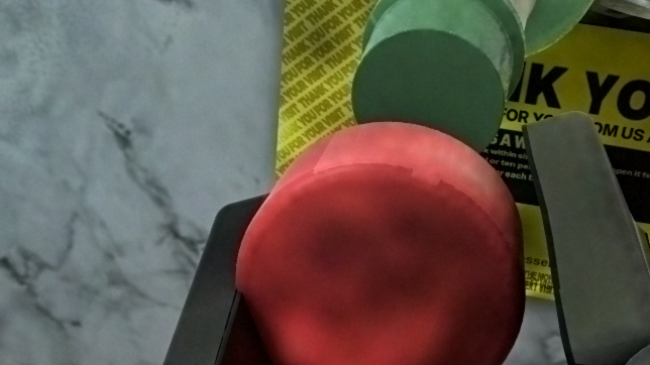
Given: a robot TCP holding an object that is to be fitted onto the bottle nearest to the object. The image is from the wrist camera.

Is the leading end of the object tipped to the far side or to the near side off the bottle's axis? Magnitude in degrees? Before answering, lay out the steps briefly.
Leading end at [391, 241]
10 mm back along its center line: [379, 285]
If it were straight, that would be at [376, 297]
The difference has a component of 12.2 px to the near side
At about 8.88 px/mm, that's 12.2 / 8.88 = 1.4 mm
Its rear end leans asin(1.4 / 10) = 8° that way, so its leading end points to the far side
Answer: 8 deg to the far side
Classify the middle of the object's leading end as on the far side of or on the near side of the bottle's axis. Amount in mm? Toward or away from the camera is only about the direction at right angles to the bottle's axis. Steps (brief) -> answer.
Leading end at [391, 241], bottle at [426, 102]
Gap along the axis ≈ 35.7 mm
Pushed straight on, it lands at [429, 103]
Its miss has a component of 0.7 px to the far side
Scale that way ≈ 6.78 px/mm
Offset = 0.7 / 6.78 = 0.1 mm
Answer: 0.1 mm to the far side
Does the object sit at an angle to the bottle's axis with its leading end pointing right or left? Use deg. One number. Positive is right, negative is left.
0
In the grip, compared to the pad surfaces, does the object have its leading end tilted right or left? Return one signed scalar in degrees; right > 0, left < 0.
1
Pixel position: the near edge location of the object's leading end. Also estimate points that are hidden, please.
[424, 122]
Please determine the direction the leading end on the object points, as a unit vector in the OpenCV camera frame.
[0.18, -0.30, 0.94]
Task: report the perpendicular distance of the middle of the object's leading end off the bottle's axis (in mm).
0.4
